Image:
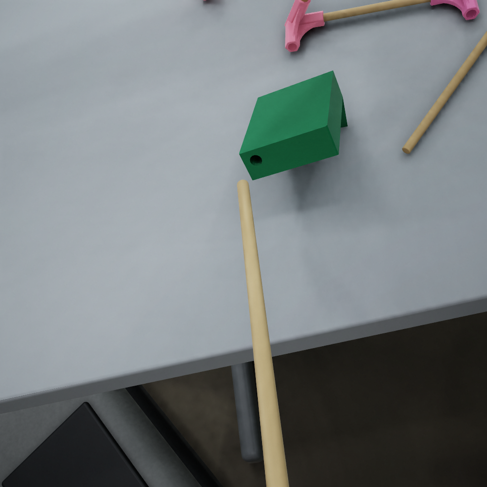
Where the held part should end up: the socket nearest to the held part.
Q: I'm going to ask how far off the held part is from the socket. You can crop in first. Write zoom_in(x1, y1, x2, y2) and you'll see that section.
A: zoom_in(150, 100, 320, 270)
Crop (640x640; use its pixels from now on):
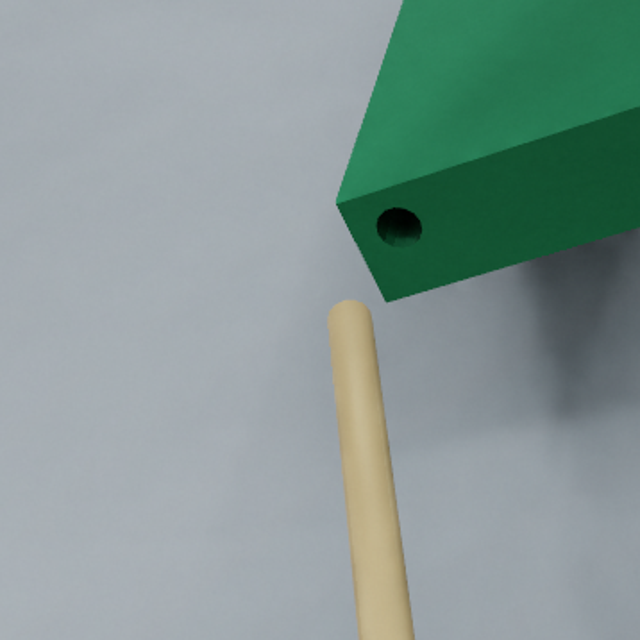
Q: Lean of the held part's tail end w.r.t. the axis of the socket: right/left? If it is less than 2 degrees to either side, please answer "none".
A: Right
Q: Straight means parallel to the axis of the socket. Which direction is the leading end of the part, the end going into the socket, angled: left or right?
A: left
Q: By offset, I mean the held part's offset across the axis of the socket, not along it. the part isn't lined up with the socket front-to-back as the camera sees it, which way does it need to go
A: back, away from the camera
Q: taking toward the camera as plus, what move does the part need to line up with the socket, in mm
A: -8.1 mm
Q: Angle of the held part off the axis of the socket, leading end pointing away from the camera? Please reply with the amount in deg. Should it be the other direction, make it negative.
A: 7
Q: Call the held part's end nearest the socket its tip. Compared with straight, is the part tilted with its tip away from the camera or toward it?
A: It's tilted with its tip away from the camera.
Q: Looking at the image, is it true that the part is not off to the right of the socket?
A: Yes
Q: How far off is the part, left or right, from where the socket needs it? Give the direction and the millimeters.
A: 2.5 mm left
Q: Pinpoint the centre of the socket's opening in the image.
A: (399,227)
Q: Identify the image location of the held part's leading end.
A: (349,317)
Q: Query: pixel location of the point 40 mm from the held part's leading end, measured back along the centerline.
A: (374,538)
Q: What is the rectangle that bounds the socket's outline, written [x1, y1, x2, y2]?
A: [376, 207, 421, 247]
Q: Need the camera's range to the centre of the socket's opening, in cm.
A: 25.2 cm
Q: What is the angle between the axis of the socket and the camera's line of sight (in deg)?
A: 32 degrees
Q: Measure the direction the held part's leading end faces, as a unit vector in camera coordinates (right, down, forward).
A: [-0.06, -0.59, 0.81]
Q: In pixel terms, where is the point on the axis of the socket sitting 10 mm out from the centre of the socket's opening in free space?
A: (386,272)
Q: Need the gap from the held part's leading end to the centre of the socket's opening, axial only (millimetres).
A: 32.3 mm
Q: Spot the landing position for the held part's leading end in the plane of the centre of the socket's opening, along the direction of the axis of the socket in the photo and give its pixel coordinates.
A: (395,165)
